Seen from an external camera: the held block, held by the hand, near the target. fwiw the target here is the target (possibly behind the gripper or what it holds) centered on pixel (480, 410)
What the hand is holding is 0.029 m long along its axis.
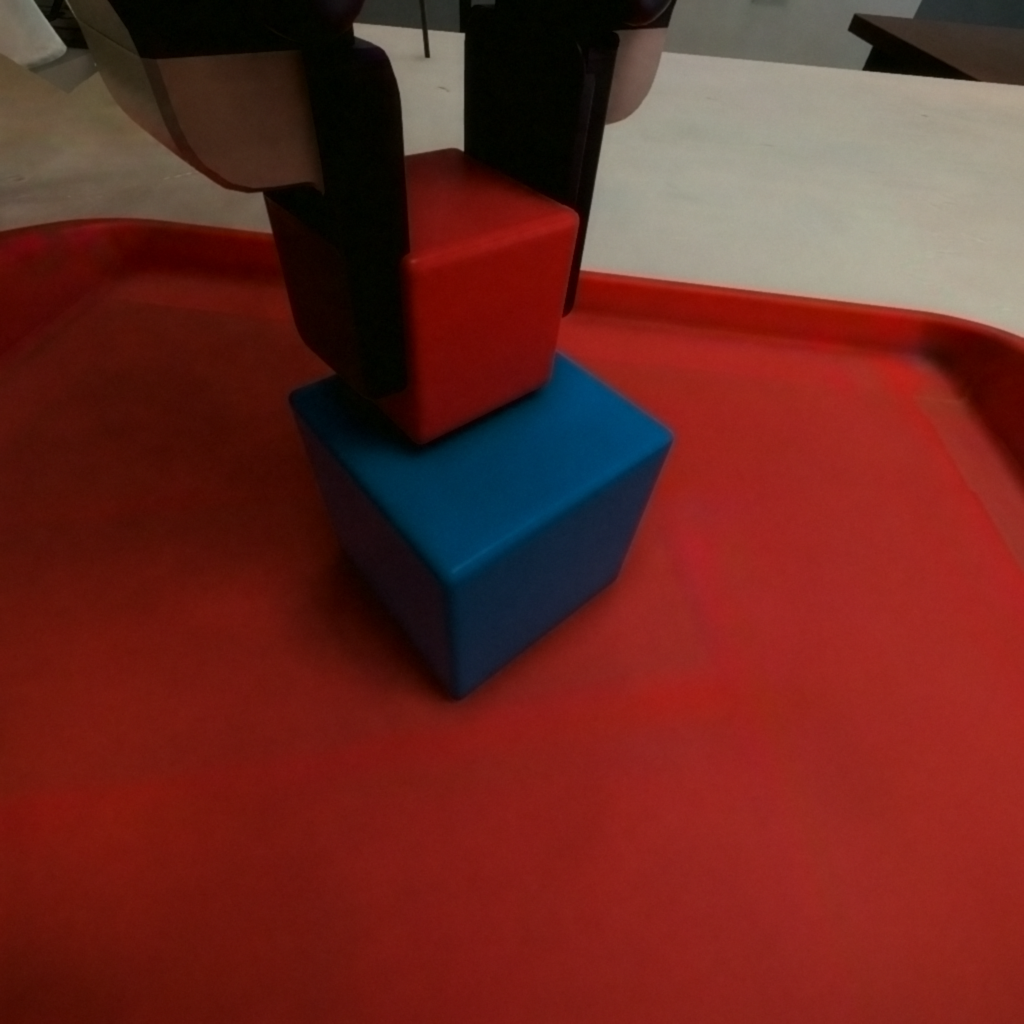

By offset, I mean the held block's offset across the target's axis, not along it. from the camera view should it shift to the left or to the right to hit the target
to the right
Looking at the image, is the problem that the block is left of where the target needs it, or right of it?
It's left of it.
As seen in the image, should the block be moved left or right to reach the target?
Right
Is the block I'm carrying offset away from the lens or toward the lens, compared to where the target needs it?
It's offset away from the lens.
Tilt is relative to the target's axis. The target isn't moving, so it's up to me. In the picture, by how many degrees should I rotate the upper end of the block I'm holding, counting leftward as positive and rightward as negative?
2°
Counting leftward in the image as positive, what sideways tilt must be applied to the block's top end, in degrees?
2°
